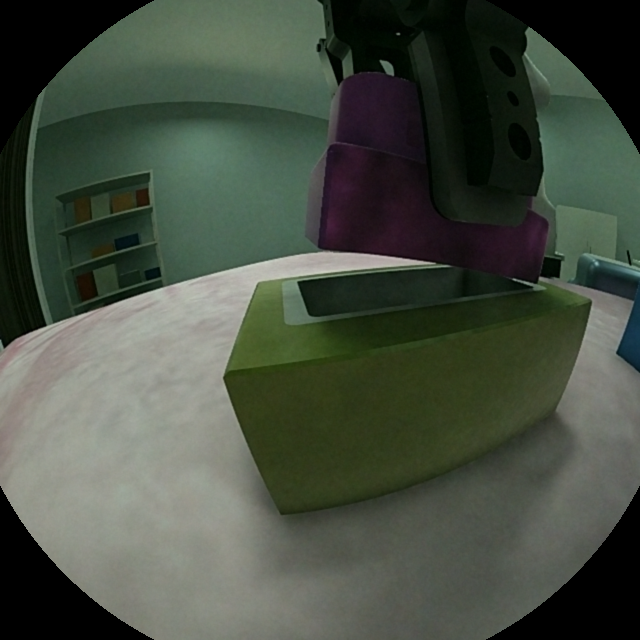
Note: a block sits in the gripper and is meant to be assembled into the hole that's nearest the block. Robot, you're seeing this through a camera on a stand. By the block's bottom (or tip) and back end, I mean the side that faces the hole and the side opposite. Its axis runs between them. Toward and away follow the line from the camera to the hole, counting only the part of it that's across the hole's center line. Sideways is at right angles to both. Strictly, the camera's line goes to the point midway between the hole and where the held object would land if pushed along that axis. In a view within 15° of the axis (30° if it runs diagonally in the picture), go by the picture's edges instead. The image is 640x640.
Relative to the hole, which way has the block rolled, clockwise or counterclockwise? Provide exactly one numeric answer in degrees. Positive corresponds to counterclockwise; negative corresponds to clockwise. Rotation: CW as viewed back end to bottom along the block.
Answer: -1
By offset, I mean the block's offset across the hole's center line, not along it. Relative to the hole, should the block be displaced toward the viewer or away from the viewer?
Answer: Away from the viewer
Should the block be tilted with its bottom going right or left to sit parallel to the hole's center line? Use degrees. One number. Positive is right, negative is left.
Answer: 10
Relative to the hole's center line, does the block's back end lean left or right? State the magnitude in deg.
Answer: right, 10°
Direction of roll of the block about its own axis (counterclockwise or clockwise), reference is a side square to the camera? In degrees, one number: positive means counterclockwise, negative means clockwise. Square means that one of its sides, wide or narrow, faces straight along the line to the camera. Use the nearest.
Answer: 34
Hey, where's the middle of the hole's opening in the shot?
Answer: [420, 281]
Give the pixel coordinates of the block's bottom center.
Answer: [429, 255]
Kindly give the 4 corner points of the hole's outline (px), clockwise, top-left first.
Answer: [296, 280], [466, 265], [536, 287], [309, 318]
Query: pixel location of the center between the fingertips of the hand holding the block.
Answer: [432, 190]
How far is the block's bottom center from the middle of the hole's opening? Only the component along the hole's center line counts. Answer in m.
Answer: 0.0077 m
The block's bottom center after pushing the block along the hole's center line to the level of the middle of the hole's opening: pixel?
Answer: [429, 284]
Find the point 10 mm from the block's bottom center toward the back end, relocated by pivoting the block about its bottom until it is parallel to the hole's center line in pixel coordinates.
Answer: [429, 217]
